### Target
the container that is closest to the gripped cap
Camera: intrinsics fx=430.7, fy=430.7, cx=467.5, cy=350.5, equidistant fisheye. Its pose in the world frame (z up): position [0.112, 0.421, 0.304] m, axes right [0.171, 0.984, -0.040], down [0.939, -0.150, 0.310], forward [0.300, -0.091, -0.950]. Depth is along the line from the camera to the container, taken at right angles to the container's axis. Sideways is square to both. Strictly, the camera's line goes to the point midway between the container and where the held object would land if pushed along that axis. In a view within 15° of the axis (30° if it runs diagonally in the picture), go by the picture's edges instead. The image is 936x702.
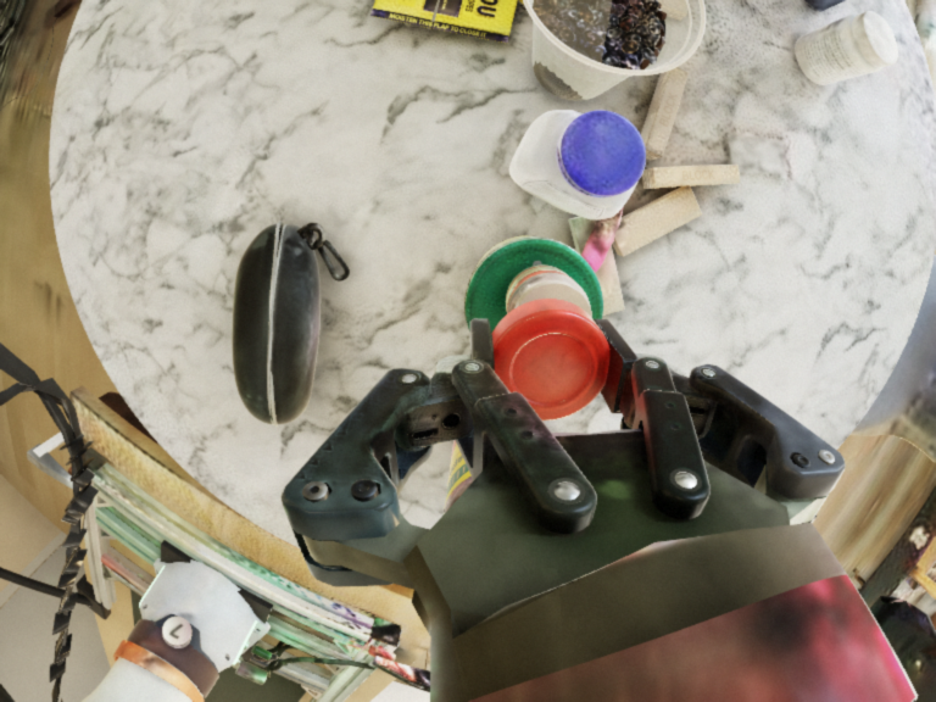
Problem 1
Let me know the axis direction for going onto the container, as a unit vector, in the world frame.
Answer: [0.00, 0.00, -1.00]
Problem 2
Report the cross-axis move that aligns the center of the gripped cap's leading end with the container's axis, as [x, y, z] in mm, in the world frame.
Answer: [3.7, 11.3, 0.0]
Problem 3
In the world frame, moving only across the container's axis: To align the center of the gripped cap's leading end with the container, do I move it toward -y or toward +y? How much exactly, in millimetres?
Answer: 11.3 mm +y
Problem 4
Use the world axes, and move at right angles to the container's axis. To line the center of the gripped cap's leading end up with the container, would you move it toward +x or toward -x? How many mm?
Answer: 3.7 mm +x
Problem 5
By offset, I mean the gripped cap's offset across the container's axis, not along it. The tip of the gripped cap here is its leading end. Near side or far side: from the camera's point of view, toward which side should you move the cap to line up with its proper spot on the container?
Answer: Far side
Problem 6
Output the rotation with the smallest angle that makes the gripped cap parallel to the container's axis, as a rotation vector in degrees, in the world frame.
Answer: [1, -9, 0]
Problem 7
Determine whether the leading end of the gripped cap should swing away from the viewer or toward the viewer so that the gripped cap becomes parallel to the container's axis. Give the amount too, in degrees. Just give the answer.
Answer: 9 deg away
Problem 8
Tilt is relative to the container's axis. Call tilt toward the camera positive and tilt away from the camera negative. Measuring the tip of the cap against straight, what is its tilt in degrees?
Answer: +9°
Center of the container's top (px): (554, 322)
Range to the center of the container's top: 21.5 cm
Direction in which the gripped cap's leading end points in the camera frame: [-0.01, -0.45, 0.89]
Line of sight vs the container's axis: 17 deg
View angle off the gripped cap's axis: 29 deg
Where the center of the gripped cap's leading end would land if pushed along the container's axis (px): (530, 318)
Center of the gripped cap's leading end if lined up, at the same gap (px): (575, 358)
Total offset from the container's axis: 11.9 mm
